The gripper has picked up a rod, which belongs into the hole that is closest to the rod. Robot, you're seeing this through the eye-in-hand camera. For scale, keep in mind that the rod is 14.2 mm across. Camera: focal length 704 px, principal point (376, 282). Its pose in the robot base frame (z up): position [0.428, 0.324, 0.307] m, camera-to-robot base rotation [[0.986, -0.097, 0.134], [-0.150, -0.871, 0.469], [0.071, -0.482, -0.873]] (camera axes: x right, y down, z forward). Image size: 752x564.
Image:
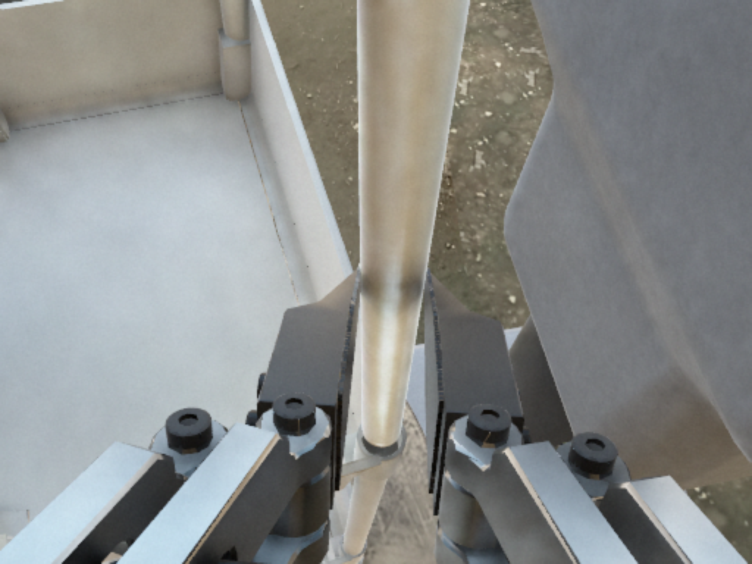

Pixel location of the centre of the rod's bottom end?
(381, 428)

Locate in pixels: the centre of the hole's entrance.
(381, 436)

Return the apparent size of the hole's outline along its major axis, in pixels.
41

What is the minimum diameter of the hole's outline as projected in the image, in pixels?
39

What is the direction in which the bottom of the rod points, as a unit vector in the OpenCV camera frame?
[-0.01, 0.47, 0.88]

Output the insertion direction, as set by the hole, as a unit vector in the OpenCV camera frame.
[-0.07, 0.48, 0.87]

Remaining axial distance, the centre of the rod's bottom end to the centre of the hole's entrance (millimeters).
3 mm

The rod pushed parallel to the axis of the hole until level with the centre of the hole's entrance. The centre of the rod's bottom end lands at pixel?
(380, 430)

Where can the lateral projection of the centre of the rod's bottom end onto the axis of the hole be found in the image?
(382, 433)

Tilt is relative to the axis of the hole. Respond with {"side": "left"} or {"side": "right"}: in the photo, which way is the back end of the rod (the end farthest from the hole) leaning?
{"side": "left"}

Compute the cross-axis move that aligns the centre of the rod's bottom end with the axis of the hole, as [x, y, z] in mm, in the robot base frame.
[0.0, -2.1, 0.0]

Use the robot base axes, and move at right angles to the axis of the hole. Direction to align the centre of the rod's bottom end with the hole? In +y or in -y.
-y

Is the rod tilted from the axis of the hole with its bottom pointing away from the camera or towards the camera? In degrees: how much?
2 degrees away

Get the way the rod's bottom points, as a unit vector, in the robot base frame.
[0.06, 0.01, -1.00]
